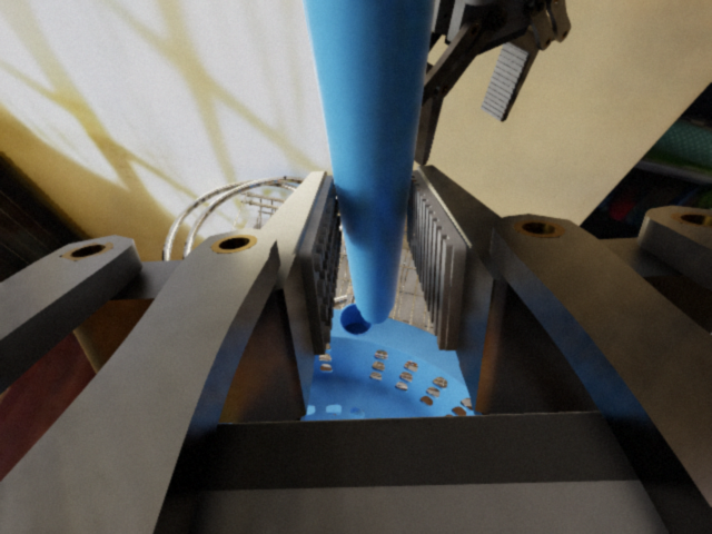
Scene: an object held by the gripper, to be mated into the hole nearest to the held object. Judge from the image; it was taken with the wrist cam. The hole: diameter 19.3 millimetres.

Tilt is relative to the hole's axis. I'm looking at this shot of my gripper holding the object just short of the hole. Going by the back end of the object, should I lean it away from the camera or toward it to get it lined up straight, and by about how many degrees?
Away from the camera, 8°

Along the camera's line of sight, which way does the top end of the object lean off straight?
Toward the camera

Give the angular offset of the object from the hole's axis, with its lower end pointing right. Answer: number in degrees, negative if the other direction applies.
+4

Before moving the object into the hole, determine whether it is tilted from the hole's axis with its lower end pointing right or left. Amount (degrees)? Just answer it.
right, 4°
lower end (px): (375, 309)
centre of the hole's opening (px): (356, 319)
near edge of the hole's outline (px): (354, 334)
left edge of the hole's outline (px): (340, 317)
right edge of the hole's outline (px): (372, 321)
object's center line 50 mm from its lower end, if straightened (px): (382, 261)
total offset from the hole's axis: 10.4 mm
